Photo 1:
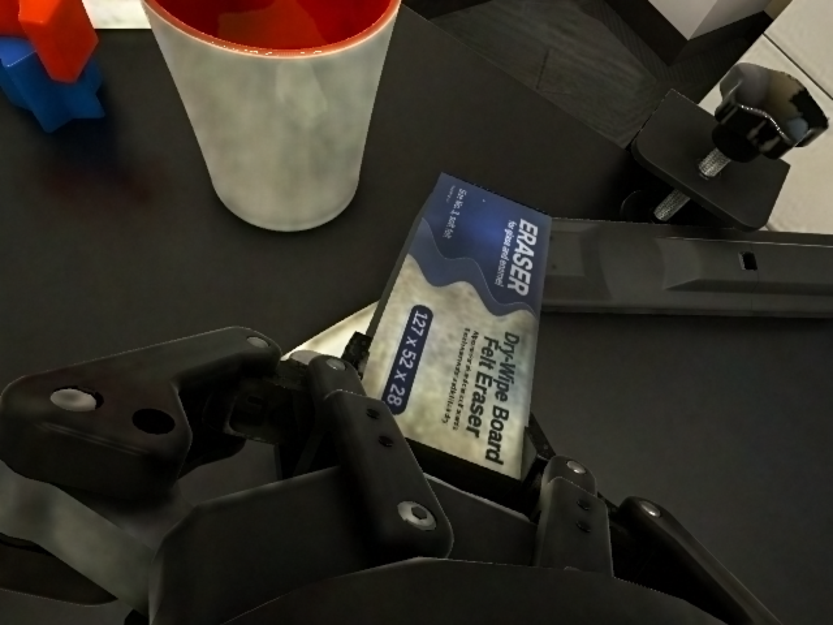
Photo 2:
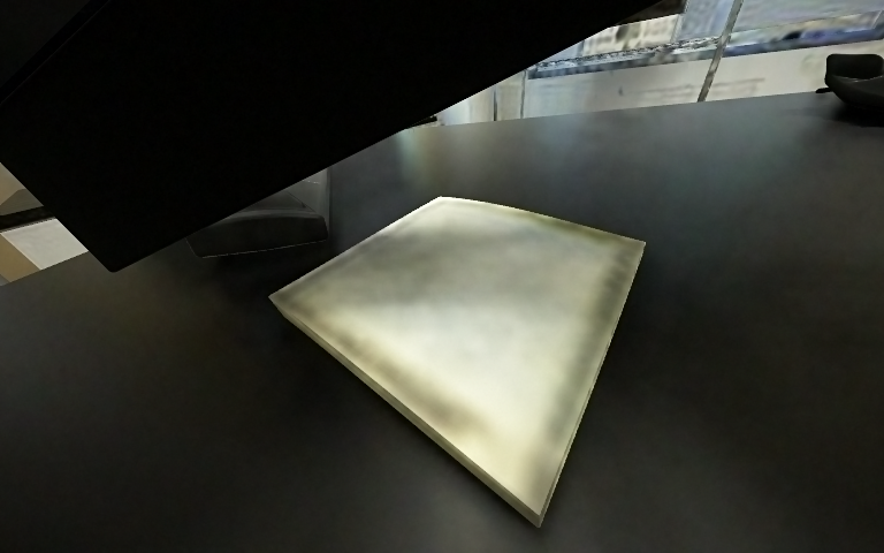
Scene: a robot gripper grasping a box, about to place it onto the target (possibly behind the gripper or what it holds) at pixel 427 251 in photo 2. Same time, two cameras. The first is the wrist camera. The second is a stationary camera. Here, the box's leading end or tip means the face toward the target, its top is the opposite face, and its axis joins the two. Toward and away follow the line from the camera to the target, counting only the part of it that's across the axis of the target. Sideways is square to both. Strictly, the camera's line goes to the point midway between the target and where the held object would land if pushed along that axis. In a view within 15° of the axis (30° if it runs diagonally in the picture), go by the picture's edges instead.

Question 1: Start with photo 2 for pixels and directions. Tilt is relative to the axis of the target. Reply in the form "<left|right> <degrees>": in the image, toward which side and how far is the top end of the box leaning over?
left 15

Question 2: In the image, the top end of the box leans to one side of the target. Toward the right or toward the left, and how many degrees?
Toward the left, 15°

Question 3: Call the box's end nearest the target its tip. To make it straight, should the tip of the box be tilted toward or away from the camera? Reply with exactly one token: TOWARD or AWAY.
AWAY

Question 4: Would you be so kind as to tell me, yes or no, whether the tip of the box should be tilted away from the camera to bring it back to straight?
Yes
